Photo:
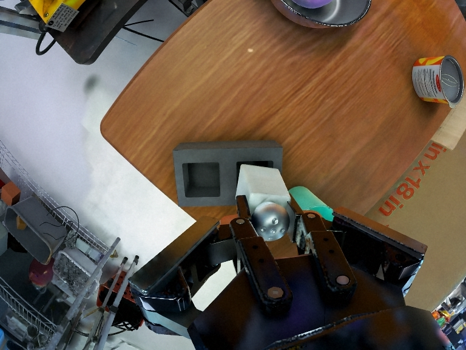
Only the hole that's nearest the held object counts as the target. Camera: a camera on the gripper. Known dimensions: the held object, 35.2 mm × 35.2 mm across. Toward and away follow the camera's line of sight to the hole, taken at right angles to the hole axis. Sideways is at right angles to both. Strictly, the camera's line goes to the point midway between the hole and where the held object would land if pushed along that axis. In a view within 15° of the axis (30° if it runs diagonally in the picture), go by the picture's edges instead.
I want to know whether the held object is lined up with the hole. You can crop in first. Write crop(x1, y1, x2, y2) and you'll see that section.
crop(190, 120, 320, 250)
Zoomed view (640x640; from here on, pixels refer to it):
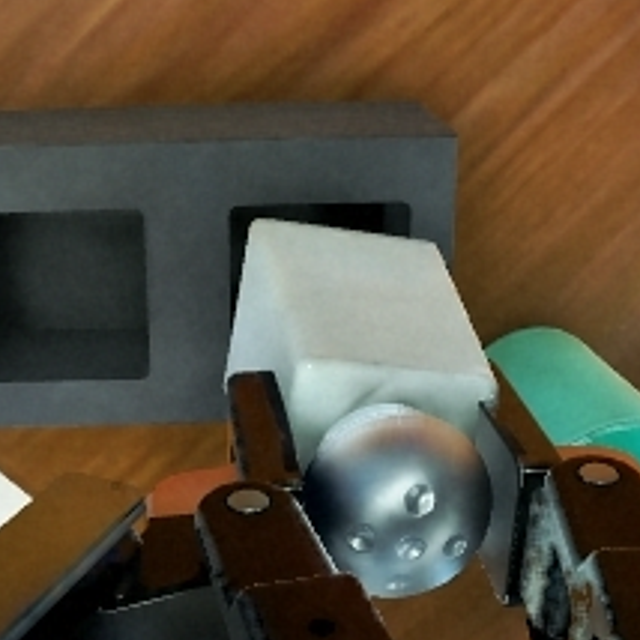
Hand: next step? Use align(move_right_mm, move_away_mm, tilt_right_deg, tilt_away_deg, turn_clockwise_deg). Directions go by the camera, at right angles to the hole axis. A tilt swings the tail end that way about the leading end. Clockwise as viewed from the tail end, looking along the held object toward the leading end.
align(0.2, 0.2, 0, 0, -10)
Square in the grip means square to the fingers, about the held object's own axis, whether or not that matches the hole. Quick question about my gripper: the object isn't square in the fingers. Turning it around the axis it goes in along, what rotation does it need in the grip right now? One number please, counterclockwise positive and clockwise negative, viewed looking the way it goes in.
10°
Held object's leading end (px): x=329, y=317
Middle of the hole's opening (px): x=320, y=290
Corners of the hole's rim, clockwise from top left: x=228, y=205, x=411, y=201, x=405, y=370, x=231, y=376
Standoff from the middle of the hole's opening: 15.5 mm
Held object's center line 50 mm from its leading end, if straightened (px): x=372, y=439
